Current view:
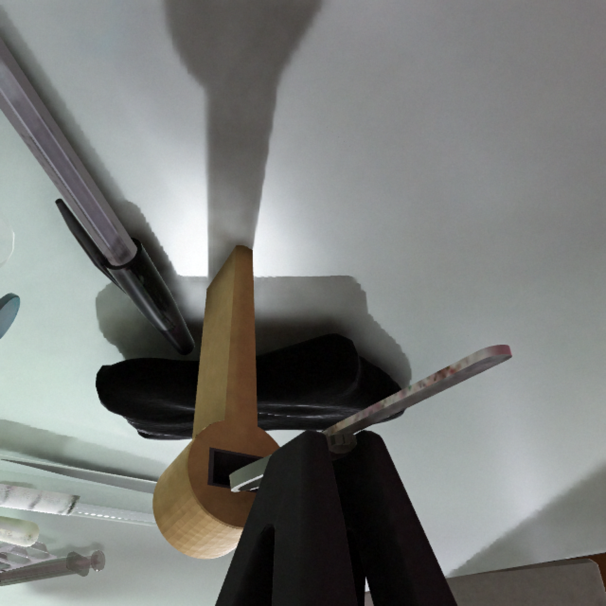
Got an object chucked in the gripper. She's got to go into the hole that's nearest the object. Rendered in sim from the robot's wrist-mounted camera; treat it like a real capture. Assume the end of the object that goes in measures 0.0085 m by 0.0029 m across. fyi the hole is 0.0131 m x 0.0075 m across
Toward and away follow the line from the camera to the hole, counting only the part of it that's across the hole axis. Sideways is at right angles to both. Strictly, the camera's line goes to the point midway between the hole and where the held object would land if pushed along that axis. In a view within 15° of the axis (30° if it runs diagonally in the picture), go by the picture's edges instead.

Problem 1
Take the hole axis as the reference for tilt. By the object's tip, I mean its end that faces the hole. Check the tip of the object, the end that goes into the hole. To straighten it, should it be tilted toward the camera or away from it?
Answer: Toward the camera
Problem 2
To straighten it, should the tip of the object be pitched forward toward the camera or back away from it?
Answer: The tip should be pitched forward toward the camera.
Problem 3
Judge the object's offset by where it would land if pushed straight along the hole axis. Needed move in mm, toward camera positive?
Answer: -5.9 mm
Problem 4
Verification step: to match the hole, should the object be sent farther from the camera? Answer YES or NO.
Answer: YES
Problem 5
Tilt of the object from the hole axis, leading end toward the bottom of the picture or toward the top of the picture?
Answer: Up
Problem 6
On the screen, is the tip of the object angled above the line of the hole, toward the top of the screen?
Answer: Yes
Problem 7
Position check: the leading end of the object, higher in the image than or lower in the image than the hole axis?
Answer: Lower
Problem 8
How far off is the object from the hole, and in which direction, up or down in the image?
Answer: 2.0 mm down
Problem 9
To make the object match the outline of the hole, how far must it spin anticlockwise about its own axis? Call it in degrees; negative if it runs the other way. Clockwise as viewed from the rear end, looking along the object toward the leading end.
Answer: -13
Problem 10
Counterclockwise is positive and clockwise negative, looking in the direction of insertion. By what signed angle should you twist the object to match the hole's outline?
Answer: -13°
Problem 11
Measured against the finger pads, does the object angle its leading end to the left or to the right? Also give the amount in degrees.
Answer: Right, 1 degree
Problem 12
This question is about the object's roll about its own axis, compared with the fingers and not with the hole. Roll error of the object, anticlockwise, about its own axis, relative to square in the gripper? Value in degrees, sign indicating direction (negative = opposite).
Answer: 14
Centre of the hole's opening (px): (240, 471)
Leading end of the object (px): (239, 484)
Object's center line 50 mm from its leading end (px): (362, 424)
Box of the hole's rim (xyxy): [212, 450, 267, 491]
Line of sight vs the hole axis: 32 degrees
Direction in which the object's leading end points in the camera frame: [-0.45, 0.39, 0.80]
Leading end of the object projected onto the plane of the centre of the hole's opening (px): (229, 493)
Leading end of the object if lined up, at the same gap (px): (251, 461)
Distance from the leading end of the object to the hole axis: 6.2 mm
